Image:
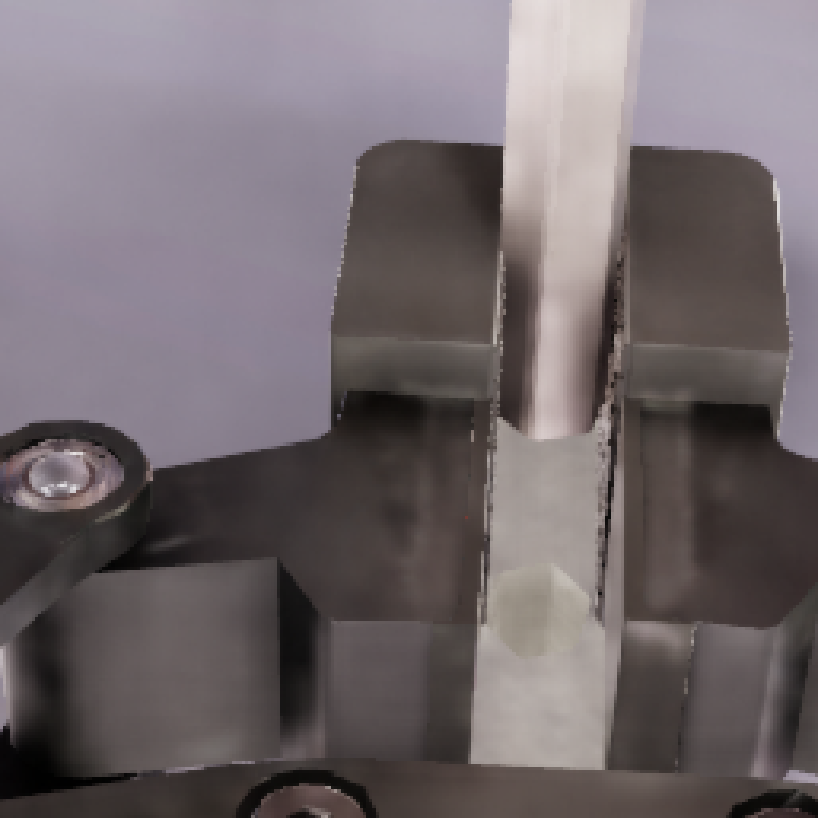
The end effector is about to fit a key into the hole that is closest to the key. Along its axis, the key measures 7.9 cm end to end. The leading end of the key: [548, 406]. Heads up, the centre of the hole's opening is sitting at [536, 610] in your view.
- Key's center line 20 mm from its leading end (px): [571, 96]
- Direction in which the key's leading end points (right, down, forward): [-0.06, 0.71, 0.70]
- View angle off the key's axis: 46°
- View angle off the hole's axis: 25°
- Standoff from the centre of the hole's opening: 34.1 mm
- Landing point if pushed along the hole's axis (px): [527, 664]
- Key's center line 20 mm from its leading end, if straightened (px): [565, 183]
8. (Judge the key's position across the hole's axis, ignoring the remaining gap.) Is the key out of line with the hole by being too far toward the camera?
Yes
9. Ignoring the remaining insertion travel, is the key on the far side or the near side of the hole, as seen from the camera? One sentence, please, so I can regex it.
It is on the near side.
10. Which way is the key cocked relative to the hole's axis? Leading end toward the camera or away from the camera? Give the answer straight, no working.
Toward
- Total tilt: 16°
